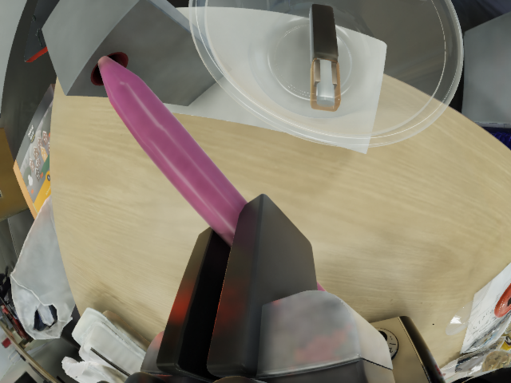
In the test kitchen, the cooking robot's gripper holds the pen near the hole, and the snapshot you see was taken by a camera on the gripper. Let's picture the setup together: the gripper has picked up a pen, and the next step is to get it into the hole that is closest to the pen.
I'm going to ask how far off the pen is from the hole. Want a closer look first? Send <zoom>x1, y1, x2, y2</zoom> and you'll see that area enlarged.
<zoom>0, 0, 250, 250</zoom>
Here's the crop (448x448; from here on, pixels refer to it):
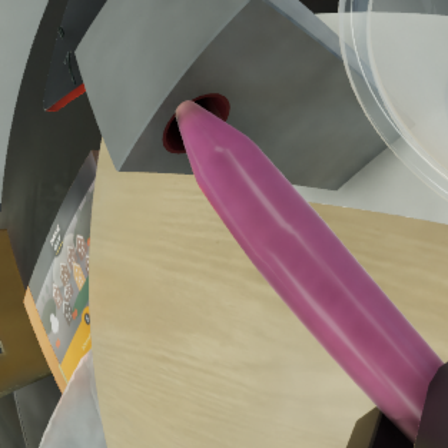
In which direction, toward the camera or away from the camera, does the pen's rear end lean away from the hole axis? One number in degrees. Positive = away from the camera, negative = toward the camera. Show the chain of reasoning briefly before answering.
If it were straight, the pen would be seen about 48° from end-on
It's seen about 52° from end-on
Its rear end leans 52 - 48 = 4° away from the camera, so its leading end points toward the camera
Answer: 4
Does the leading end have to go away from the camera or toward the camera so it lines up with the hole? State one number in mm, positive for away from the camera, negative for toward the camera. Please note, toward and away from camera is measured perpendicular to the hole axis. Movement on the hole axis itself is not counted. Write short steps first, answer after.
Leading end at (182, 106), hole at (196, 124)
Gap along the axis ≈ 2.7 mm
Pushed straight in, it lands at (176, 96)
Its miss has a component of 34.9 px toward the camera
Scale that way ≈ 3.71 px/mm
Offset = 34.9 / 3.71 = 9.4 mm
Answer: 9.4
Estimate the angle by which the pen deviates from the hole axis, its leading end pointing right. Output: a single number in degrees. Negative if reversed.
-5
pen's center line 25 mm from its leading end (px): (272, 223)
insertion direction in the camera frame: [-0.58, -0.80, -0.15]
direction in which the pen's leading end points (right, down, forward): [-0.62, -0.75, -0.24]
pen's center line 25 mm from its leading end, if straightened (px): (257, 229)
